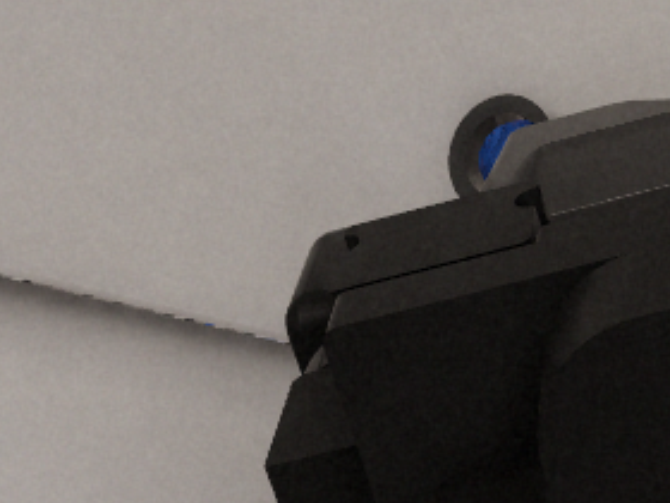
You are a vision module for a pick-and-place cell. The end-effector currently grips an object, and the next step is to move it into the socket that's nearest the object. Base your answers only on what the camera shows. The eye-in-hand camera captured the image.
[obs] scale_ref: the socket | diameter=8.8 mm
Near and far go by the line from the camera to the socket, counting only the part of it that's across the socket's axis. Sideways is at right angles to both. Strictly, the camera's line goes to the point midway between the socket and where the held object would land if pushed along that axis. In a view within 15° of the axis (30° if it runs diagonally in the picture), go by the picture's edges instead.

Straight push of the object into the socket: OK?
Not yet. Swing the object's rear end 7 deg up in the image and 13 deg away from the camera, pivoting on its leading end. Then guide it straight in.

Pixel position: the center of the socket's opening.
(502, 155)

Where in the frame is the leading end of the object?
(517, 157)

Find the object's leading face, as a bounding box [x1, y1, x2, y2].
[478, 118, 556, 197]

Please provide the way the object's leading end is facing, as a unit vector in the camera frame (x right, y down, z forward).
[-0.29, -0.07, 0.95]

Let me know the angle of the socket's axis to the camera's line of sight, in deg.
31 deg

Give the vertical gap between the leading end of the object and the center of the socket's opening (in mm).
3.4 mm

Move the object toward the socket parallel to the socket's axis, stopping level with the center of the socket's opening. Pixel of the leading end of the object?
(501, 151)

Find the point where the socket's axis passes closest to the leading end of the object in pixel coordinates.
(518, 161)
